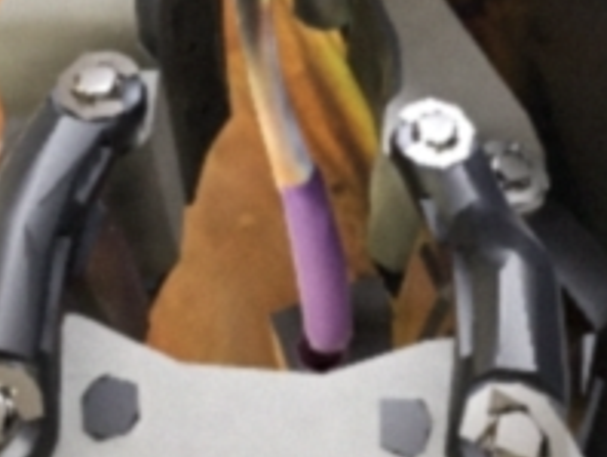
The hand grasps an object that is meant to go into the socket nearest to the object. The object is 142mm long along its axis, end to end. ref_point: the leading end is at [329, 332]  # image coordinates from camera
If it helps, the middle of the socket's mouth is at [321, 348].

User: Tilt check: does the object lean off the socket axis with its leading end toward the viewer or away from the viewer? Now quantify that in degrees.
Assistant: Toward, 1 degree
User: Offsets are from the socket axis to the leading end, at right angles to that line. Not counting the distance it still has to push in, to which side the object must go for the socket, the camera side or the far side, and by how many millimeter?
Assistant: To the camera side, 4.1 mm.
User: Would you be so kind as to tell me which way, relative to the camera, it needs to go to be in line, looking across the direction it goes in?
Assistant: Toward the camera
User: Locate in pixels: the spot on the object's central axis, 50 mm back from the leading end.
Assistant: [315, 213]
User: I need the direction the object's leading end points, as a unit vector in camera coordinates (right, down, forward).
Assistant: [0.08, 0.79, 0.60]
